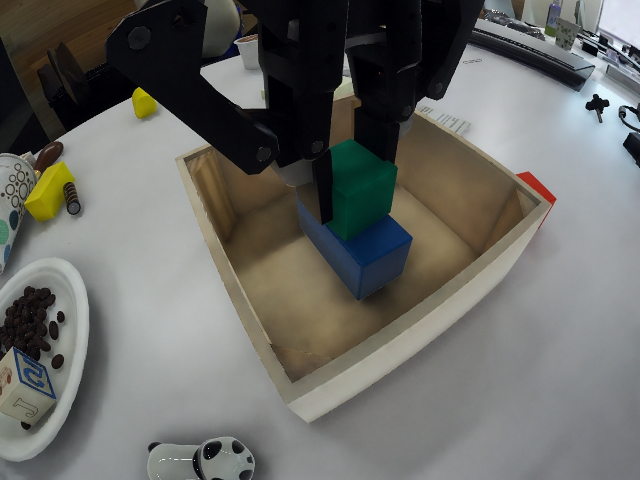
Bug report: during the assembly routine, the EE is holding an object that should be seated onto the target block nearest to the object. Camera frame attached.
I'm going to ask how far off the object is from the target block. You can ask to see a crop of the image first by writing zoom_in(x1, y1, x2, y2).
zoom_in(220, 100, 440, 320)
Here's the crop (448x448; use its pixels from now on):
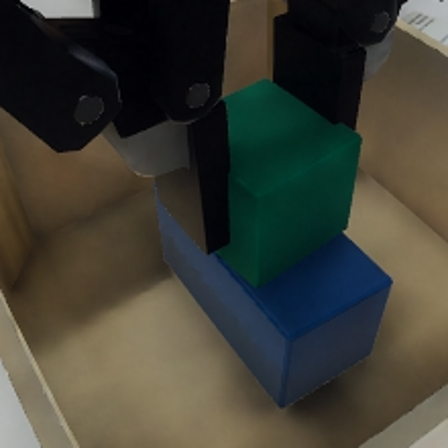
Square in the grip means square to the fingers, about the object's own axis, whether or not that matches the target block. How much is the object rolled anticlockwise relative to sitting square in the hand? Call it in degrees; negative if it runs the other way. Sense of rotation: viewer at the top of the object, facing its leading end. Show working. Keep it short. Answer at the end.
Across its leading end, its midline runs from [213, 251] to [305, 194]
Square in the fingers, that would run from [210, 247] to [308, 197]
So it's rolled about 5° anticlockwise
Answer: 5
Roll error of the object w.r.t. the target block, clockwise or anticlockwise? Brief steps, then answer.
Across its leading end, its midline runs from [213, 251] to [305, 194]
Matched to the target block, that would run from [209, 246] to [309, 197]
So it's rolled about 7° anticlockwise
Answer: Anticlockwise
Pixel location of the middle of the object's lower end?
[261, 221]
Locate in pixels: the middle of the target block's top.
[264, 225]
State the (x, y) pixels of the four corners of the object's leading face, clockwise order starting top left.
[174, 215], [264, 164], [349, 228], [257, 291]
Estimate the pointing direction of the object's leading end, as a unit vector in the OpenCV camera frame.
[0.06, 0.62, 0.78]
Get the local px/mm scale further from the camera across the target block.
3.0
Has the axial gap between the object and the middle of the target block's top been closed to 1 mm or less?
Yes
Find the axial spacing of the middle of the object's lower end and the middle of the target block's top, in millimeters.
0.7
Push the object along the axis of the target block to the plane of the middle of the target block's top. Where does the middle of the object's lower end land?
[261, 223]
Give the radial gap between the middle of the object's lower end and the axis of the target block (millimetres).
1.0
